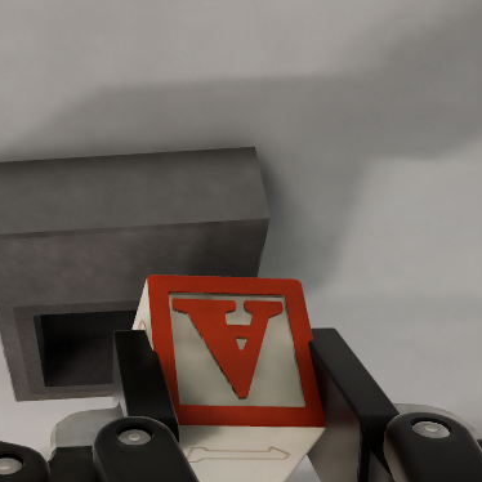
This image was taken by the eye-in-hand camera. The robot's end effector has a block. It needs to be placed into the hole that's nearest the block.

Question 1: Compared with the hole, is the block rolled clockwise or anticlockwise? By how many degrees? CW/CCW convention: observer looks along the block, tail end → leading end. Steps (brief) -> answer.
Across its leading end, its midline runs from (134, 313) to (280, 316)
Matched to the hole, that would run from (134, 318) to (282, 311)
So it's rolled about 8° clockwise
Final answer: clockwise, 8°
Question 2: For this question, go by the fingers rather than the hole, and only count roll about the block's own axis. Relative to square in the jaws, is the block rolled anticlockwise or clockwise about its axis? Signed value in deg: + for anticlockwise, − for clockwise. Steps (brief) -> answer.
Across its leading end, its midline runs from (134, 313) to (280, 316)
Square in the fingers, that would run from (134, 316) to (281, 313)
So it's rolled about 5° clockwise
Final answer: -5
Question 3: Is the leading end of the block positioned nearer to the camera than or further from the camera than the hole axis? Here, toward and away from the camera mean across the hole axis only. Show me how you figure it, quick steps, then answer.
Leading end at (208, 315), hole at (115, 349)
Gap along the axis ≈ 7.9 mm
Pushed straight in, it lands at (203, 281)
Its miss has a component of 58.9 px nearer to the camera
Scale that way ≈ 2.26 px/mm
Offset = 58.9 / 2.26 = 26.1 mm
Final answer: nearer
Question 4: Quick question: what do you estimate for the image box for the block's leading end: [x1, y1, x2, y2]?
[124, 272, 302, 351]
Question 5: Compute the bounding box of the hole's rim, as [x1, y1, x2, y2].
[32, 306, 196, 387]
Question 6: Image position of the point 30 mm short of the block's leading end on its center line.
(226, 458)
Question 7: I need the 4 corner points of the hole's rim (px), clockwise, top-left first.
(32, 315), (196, 306), (187, 379), (45, 387)
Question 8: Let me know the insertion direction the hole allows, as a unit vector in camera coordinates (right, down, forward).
[-0.04, -0.80, 0.60]
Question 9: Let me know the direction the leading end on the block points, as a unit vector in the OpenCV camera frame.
[-0.03, -0.81, 0.59]
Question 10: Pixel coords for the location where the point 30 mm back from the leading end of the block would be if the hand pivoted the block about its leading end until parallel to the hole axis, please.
(229, 458)
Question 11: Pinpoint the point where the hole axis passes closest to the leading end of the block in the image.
(117, 380)
